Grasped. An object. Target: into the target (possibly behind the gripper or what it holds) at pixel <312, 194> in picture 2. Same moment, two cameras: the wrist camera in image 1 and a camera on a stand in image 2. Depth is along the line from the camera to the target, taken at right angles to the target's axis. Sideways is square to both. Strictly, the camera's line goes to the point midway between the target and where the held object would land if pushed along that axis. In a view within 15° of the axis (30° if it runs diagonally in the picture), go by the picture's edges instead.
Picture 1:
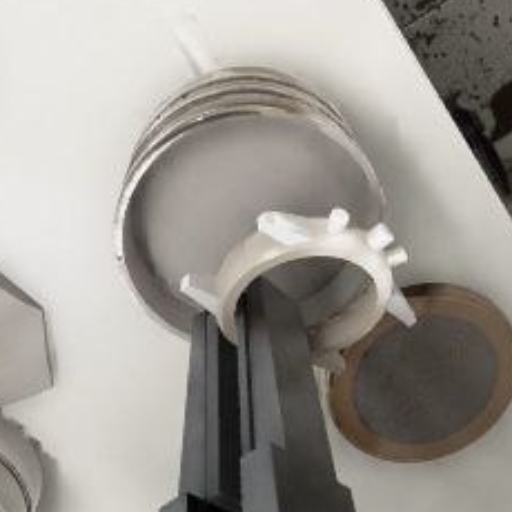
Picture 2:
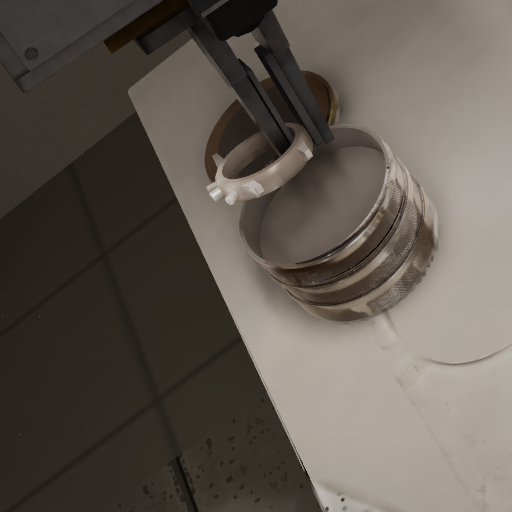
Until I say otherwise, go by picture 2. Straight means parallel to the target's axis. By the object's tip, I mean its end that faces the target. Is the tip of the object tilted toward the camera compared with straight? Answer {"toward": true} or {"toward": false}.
{"toward": true}
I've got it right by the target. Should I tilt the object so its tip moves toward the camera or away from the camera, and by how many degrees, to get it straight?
Tip away from the camera, 15°
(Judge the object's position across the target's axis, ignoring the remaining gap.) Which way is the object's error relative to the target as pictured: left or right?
Left
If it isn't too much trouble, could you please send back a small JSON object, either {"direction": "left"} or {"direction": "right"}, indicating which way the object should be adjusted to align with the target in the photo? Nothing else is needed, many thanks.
{"direction": "right"}
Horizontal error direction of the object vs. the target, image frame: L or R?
L
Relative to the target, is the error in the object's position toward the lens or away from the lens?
Away from the lens
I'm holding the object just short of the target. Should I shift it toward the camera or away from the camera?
I should shift it toward the camera.
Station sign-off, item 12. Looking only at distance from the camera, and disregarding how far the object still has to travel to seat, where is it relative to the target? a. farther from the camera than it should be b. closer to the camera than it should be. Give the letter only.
a
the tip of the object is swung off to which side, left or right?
left
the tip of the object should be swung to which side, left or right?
right
